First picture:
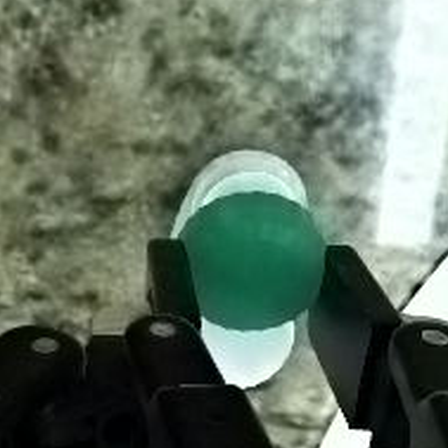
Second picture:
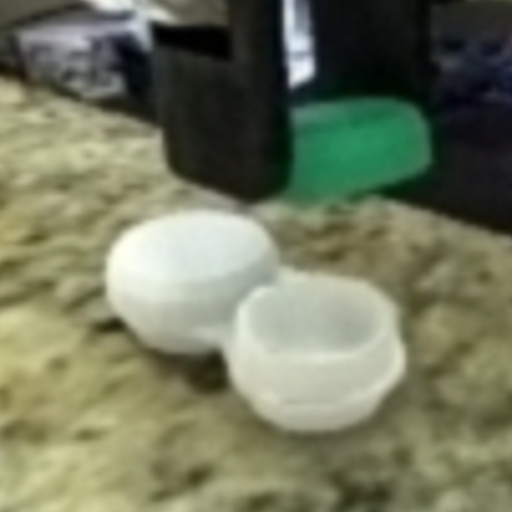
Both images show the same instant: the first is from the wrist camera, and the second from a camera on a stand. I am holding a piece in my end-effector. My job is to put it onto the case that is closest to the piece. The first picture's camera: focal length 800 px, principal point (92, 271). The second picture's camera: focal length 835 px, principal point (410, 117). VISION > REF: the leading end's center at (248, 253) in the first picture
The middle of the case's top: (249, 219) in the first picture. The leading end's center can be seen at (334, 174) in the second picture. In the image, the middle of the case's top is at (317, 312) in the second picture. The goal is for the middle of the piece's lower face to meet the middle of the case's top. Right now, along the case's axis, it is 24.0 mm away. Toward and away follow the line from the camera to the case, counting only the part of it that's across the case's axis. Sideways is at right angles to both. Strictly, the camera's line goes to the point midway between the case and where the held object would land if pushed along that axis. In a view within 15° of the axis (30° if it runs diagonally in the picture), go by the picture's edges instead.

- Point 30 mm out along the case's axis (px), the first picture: (265, 268)
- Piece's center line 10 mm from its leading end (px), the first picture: (252, 282)
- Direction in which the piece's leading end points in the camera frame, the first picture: [0.08, -0.60, 0.79]
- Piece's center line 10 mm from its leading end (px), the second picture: (324, 113)
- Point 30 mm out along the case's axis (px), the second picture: (318, 142)
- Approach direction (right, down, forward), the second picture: [-0.04, 0.95, 0.31]
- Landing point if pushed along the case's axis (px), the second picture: (332, 307)
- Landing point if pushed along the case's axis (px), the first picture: (237, 216)

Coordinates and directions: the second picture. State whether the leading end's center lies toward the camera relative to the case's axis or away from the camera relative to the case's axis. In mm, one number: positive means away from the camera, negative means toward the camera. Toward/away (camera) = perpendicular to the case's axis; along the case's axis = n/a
1.7

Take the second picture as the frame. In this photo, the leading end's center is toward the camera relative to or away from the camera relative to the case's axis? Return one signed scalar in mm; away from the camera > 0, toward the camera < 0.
1.7

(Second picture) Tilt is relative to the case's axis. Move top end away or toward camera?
toward

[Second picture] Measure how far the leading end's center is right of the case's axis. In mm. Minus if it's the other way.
2.5

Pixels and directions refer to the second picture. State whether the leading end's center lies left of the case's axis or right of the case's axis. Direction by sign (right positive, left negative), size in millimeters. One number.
2.5
